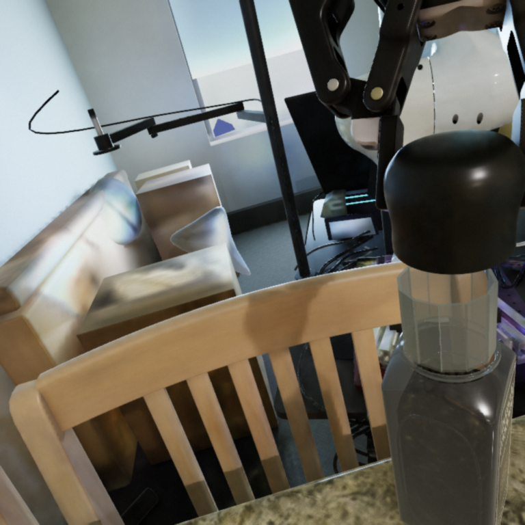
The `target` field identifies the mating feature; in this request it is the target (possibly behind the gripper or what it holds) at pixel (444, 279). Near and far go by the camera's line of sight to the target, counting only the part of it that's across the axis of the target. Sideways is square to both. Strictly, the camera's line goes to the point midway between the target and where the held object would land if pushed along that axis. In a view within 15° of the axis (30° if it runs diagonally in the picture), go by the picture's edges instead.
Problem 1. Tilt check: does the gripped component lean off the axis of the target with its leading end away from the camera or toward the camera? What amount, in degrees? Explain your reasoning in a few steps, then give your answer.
Leading end at (450, 242)
30 mm back along its center line: (450, 175)
If it were straight, that would be at (448, 173)
The difference has a component of 1.9 px toward the camera
At about 0.84 px/mm, that's 1.9 / 0.84 = 2.3 mm
Its tail end leans asin(2.3 / 30) = 4° that way, so its leading end points away from the camera
Answer: away, 4°
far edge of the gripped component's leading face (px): (449, 215)
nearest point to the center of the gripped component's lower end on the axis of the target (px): (443, 243)
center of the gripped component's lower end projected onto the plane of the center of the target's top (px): (451, 278)
